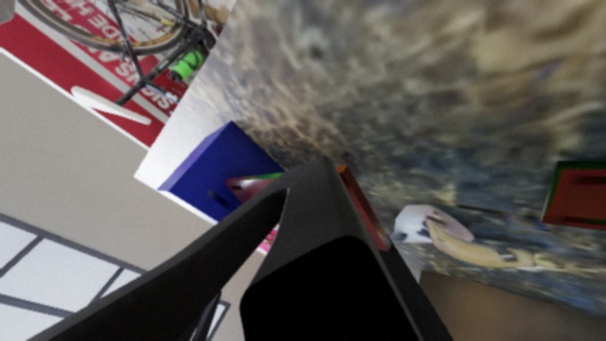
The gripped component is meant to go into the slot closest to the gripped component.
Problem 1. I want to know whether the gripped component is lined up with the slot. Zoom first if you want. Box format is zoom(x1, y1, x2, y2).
zoom(120, 60, 400, 340)
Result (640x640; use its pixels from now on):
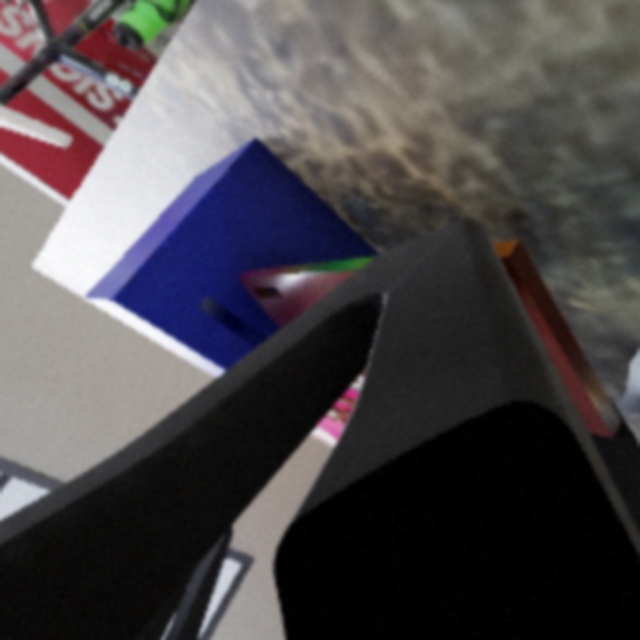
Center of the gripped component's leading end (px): (279, 319)
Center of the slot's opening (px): (254, 337)
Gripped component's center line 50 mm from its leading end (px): (404, 332)
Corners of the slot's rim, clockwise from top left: (206, 295), (303, 362), (296, 374), (197, 308)
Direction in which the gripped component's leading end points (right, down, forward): [-0.63, 0.07, 0.77]
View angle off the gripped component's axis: 22.8°
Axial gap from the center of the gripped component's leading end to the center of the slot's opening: 1.0 mm
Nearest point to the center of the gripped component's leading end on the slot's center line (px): (255, 337)
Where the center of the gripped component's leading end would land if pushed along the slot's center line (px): (277, 319)
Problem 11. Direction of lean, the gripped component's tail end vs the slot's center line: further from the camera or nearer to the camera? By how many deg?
Nearer, 1.4°
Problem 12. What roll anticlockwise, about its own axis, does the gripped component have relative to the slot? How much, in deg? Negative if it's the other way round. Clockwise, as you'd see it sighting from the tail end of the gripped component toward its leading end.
-12.5
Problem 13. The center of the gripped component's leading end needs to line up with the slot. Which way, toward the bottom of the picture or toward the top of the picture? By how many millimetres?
Down, 5.0 mm
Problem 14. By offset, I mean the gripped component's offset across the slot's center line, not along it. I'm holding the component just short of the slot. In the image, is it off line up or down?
up
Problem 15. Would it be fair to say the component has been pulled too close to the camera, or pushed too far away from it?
pushed
